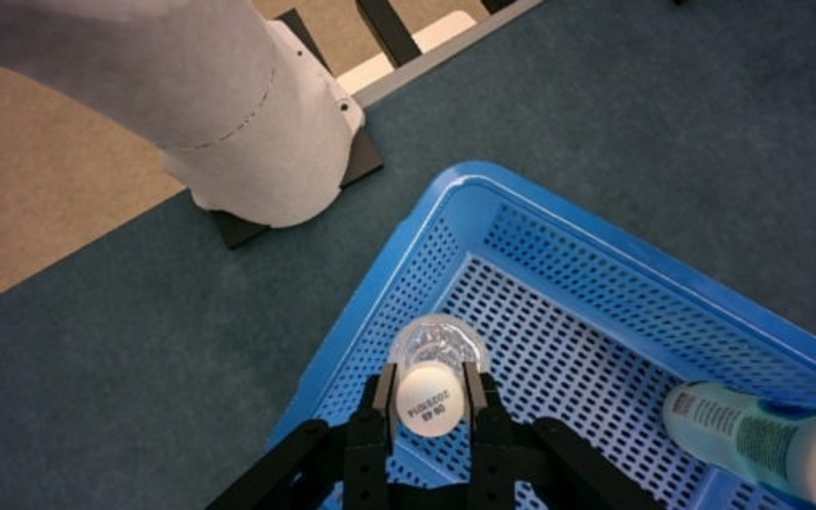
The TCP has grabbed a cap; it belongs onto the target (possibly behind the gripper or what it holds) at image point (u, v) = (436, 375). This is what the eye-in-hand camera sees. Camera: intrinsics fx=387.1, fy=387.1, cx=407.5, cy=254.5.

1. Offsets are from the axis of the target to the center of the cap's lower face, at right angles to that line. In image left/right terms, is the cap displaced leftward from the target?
Yes
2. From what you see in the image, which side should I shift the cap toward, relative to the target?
The right
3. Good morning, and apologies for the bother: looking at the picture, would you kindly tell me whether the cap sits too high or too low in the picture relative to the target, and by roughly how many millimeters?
Too low, by 7.4 mm
